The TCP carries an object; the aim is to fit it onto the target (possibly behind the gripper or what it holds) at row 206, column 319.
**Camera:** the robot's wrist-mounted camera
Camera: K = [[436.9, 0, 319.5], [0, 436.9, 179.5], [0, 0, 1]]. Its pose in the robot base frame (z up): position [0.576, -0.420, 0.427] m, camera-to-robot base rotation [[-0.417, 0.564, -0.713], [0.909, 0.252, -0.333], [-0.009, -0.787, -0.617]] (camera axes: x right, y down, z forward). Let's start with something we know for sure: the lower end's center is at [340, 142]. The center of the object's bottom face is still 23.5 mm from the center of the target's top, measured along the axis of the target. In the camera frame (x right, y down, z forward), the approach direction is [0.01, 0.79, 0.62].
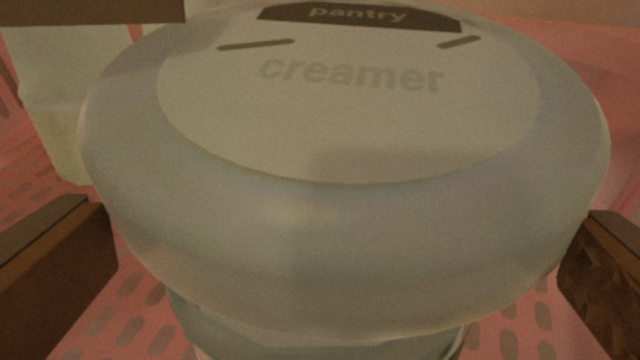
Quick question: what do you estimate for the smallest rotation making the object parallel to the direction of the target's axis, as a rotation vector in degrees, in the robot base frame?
[2, -3, 0]

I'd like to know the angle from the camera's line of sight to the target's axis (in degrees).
48.4°

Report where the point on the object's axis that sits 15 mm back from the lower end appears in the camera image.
[342, 76]

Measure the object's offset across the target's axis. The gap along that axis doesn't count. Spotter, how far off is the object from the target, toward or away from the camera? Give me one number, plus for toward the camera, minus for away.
+7 mm

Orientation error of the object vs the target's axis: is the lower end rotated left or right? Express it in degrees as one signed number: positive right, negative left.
-0.6

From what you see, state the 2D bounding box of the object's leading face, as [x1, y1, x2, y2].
[110, 49, 577, 346]

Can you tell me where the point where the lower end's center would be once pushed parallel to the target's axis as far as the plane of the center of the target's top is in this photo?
[338, 225]

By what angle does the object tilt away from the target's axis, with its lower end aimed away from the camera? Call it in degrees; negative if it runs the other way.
3.1

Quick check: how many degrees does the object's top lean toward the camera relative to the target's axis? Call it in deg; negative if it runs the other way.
3.1

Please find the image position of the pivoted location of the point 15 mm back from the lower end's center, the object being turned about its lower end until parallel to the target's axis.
[341, 74]

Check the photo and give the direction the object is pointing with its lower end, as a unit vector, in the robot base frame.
[-0.04, -0.03, -1.00]

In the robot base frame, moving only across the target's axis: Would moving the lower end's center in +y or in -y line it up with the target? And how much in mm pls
-y, 7 mm

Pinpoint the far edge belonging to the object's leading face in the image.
[337, 48]

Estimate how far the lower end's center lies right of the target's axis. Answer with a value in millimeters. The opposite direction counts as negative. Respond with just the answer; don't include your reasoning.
5

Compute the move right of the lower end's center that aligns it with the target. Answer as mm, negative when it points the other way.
-5
